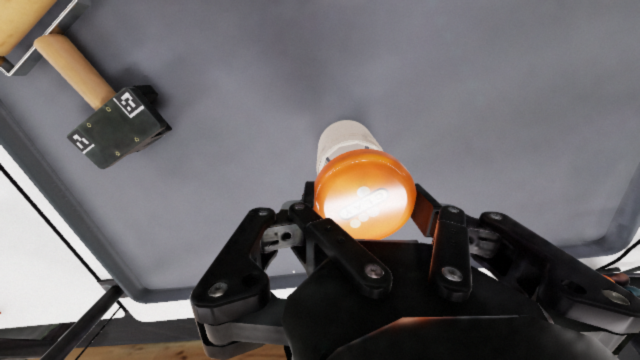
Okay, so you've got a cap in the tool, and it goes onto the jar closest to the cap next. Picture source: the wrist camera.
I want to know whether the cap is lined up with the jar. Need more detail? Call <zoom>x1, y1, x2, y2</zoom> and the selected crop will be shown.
<zoom>280, 60, 460, 240</zoom>
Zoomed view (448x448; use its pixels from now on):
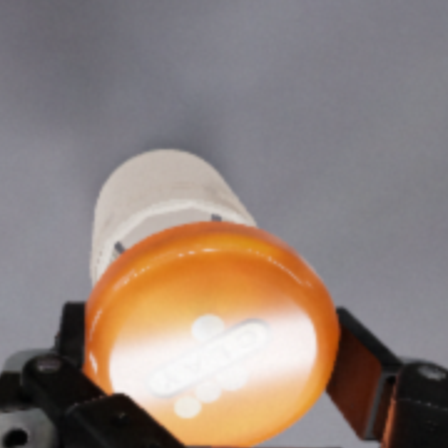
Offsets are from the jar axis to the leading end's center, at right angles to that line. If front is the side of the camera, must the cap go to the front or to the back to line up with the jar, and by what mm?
To the back, 4.8 mm.
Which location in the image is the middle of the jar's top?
(182, 285)
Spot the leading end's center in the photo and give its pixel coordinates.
(202, 335)
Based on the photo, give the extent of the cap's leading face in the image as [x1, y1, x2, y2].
[81, 220, 325, 429]
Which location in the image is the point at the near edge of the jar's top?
(159, 206)
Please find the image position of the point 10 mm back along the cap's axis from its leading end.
(207, 353)
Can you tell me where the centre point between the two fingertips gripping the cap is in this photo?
(198, 321)
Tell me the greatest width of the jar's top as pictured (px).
173
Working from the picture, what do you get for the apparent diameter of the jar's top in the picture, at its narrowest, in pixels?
153
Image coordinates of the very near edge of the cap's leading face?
(170, 225)
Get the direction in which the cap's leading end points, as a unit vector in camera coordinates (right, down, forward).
[0.00, -0.45, 0.89]
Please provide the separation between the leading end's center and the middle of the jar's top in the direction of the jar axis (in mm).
46.6
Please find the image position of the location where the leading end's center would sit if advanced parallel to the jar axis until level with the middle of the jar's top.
(183, 273)
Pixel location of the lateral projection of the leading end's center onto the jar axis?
(200, 350)
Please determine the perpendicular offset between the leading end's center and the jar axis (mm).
5.1
